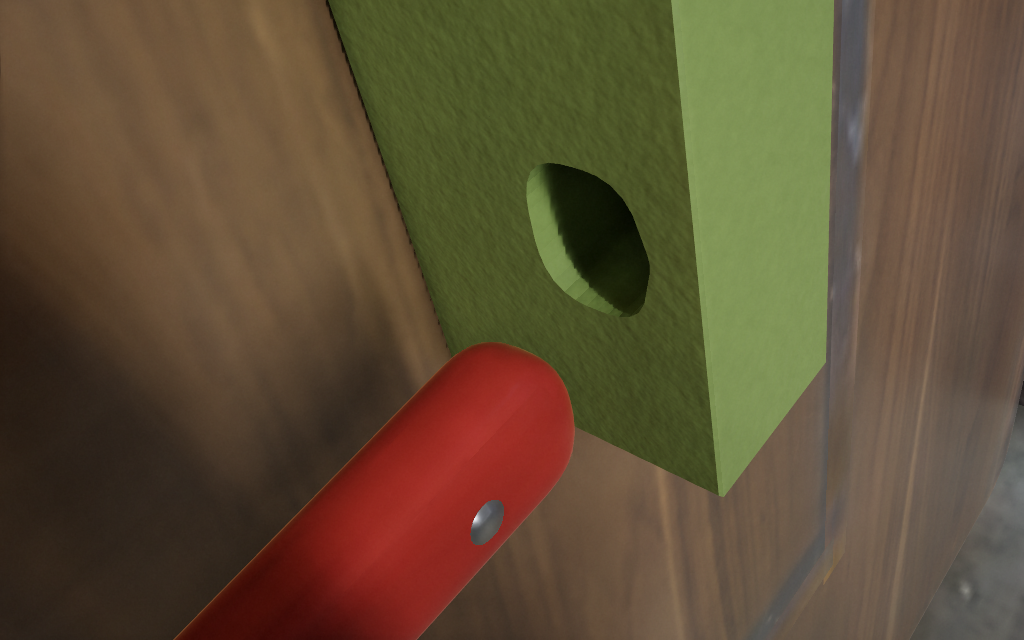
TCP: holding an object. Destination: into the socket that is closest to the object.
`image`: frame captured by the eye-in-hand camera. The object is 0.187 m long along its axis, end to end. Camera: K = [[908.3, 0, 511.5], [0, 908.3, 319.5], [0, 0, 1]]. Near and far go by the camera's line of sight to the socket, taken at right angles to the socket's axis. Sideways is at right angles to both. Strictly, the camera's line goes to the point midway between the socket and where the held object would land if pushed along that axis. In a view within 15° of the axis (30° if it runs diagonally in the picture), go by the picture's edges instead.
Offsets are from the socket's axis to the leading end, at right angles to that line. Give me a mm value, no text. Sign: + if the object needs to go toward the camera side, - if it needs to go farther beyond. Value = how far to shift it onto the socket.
-1.9

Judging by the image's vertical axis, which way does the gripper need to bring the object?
Up

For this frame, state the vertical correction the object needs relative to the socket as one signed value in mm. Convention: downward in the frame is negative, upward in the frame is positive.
+7.2 mm
